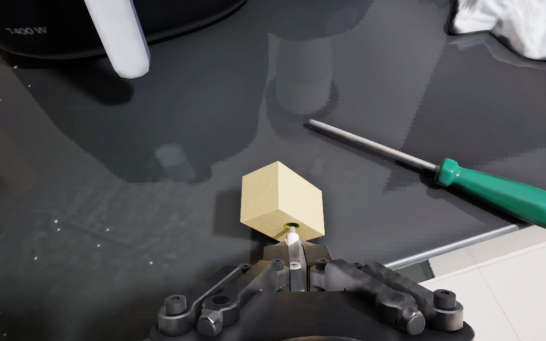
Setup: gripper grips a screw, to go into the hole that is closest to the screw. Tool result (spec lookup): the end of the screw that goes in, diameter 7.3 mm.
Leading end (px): (291, 227)
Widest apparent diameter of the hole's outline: 14 px
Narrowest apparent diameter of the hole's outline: 6 px
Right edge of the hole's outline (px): (298, 225)
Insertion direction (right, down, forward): [0.00, -0.84, 0.54]
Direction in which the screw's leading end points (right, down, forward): [-0.01, -0.81, 0.58]
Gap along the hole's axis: 0.0006 m
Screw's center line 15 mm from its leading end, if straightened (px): (292, 252)
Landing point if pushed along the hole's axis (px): (291, 226)
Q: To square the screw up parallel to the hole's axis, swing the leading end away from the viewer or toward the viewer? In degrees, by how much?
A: Toward, 3 deg
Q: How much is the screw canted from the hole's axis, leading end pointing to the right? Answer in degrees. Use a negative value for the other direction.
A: -1
